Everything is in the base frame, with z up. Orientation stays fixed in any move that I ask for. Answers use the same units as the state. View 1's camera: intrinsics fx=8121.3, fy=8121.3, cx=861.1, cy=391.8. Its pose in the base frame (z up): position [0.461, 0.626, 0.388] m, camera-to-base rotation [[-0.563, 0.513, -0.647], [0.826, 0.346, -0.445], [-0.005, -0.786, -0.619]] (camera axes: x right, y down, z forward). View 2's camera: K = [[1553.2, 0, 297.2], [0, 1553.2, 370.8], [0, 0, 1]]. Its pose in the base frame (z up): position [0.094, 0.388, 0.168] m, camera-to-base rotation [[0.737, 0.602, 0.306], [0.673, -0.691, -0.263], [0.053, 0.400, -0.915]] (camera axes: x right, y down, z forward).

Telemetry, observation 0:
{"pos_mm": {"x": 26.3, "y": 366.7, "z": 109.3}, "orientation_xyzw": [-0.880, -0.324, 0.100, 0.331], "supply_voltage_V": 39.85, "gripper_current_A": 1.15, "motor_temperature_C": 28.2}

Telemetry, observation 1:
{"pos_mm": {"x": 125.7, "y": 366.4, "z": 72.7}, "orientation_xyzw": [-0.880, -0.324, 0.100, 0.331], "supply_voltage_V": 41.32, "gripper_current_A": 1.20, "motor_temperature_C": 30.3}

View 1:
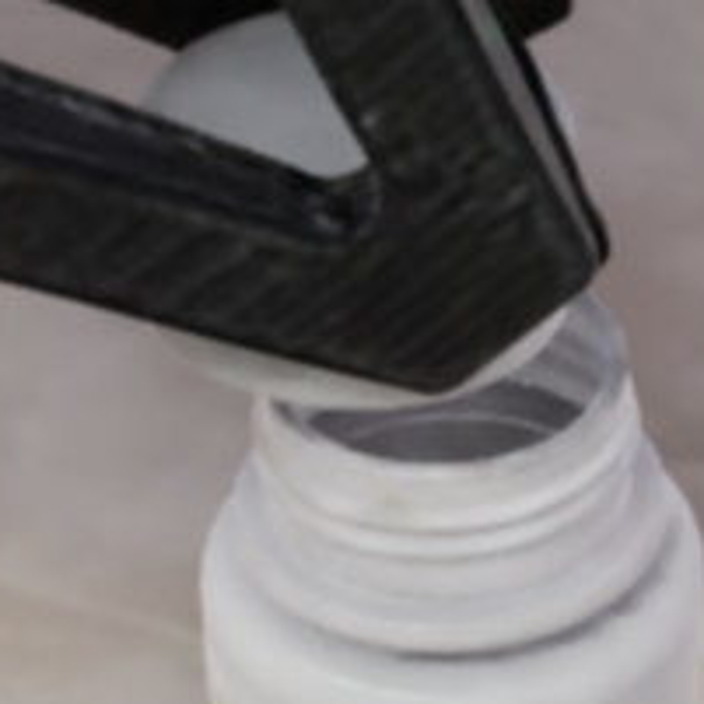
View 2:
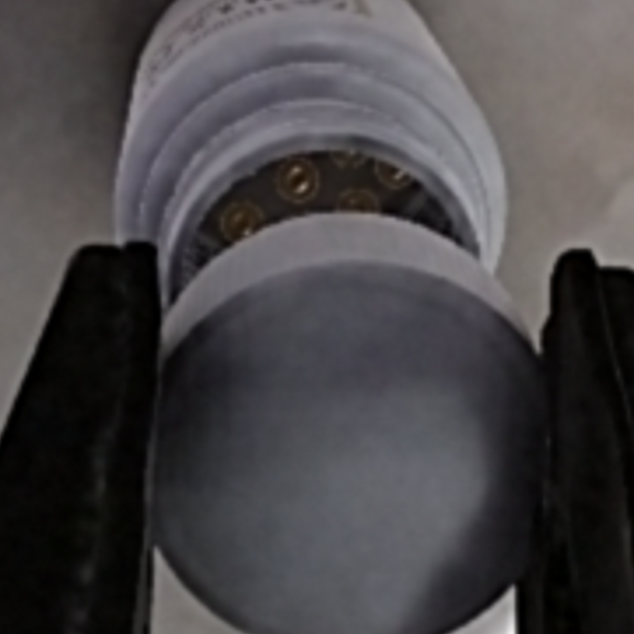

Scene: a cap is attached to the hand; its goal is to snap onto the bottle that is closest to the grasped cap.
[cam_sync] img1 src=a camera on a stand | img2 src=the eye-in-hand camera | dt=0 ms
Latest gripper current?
1.20 A
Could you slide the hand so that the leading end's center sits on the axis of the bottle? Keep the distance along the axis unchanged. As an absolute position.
{"x": 121.1, "y": 370.3, "z": 72.7}
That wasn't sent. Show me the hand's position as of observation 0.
{"x": 26.3, "y": 366.7, "z": 109.3}
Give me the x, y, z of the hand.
{"x": 125.7, "y": 366.4, "z": 72.7}
